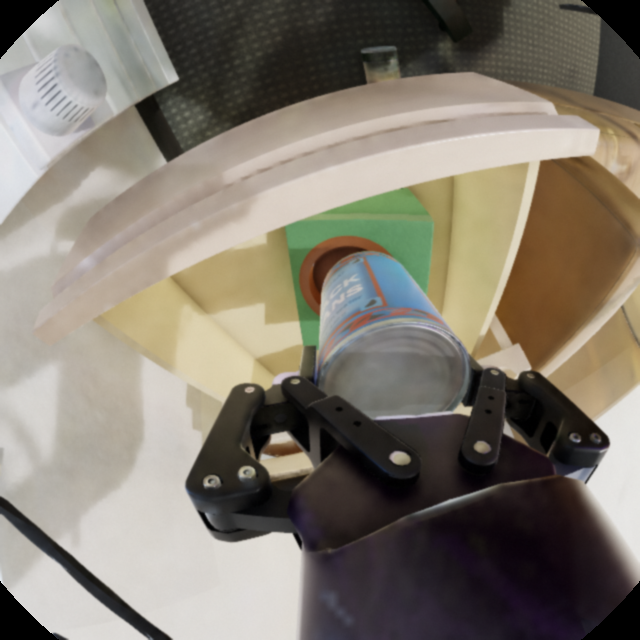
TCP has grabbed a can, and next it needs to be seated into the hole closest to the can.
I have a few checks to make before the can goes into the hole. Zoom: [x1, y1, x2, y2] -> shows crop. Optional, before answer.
[200, 170, 510, 480]
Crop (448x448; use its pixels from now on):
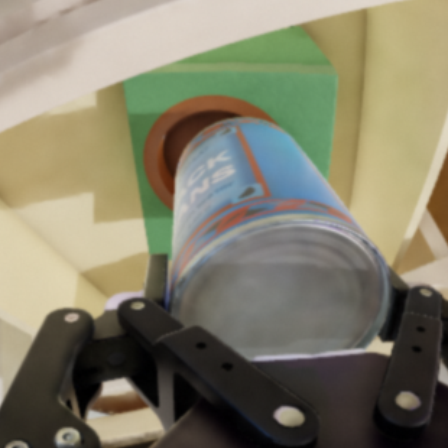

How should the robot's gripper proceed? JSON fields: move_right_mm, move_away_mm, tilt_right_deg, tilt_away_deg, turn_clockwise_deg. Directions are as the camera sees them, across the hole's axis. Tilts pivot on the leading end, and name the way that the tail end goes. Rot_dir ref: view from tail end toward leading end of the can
{"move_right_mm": -15.8, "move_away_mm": 6.7, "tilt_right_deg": -9, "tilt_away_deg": 9, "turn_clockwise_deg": 0}
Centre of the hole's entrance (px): (216, 167)
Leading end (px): (242, 181)
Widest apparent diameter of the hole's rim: 122 px
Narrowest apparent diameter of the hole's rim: 105 px
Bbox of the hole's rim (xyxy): [157, 110, 278, 216]
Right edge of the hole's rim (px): (276, 178)
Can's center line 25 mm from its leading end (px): (248, 201)
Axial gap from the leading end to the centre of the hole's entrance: 22.5 mm
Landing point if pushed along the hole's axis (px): (244, 162)
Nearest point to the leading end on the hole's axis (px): (212, 186)
